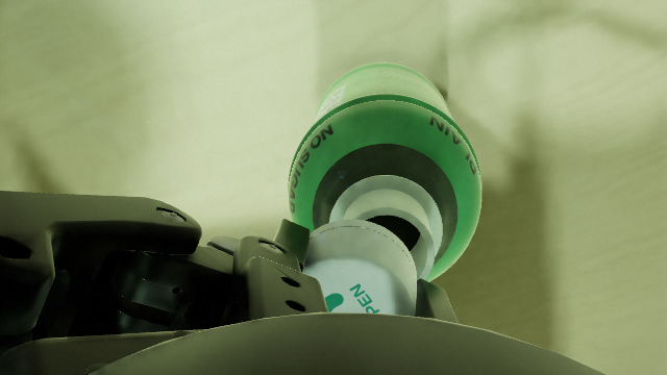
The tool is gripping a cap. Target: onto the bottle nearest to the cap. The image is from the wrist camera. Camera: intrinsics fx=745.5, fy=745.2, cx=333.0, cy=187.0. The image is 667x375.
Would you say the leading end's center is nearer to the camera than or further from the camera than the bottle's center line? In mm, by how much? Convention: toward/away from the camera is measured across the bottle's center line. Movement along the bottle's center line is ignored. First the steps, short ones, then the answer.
Leading end at [353, 277], bottle at [386, 254]
Gap along the axis ≈ 13.5 mm
Pushed straight on, it lands at [354, 258]
Its miss has a component of 5.5 px further from the camera
Scale that way ≈ 3.64 px/mm
Offset = 5.5 / 3.64 = 1.5 mm
Answer: 1.5 mm further
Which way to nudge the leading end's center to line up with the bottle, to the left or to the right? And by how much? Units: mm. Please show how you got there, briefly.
Leading end at [353, 277], bottle at [386, 254]
Gap along the axis ≈ 13.5 mm
Pushed straight on, it lands at [354, 258]
Its miss has a component of 31.3 px to the left
Scale that way ≈ 3.85 px/mm
Offset = 31.3 / 3.85 = 8.1 mm
Answer: 8.1 mm right
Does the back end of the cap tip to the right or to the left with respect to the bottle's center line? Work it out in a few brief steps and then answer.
Leading end at [353, 277]
10 mm back along its center line: [350, 296]
If it were straight, that would be at [351, 293]
The difference has a component of 1.7 px to the left
At about 4.35 px/mm, that's 1.7 / 4.35 = 0.4 mm
Its back end leans asin(0.4 / 10) = 2° that way, so its leading end points to the right
Answer: left
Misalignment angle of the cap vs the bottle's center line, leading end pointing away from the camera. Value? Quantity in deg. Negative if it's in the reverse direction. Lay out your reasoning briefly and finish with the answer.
If it were straight, the cap would be seen about 21° from end-on
It's seen about 26° from end-on
Its back end leans 26 - 21 = 5° further from the camera, so its leading end points nearer to the camera
Answer: -5
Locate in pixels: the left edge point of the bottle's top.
[337, 252]
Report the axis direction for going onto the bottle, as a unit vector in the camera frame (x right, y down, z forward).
[0.06, -0.25, 0.97]
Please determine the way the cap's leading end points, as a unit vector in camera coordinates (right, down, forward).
[0.10, -0.32, 0.94]
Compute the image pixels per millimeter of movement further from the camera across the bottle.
3.7
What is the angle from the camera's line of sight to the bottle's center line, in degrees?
19
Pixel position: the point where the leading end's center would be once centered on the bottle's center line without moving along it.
[386, 272]
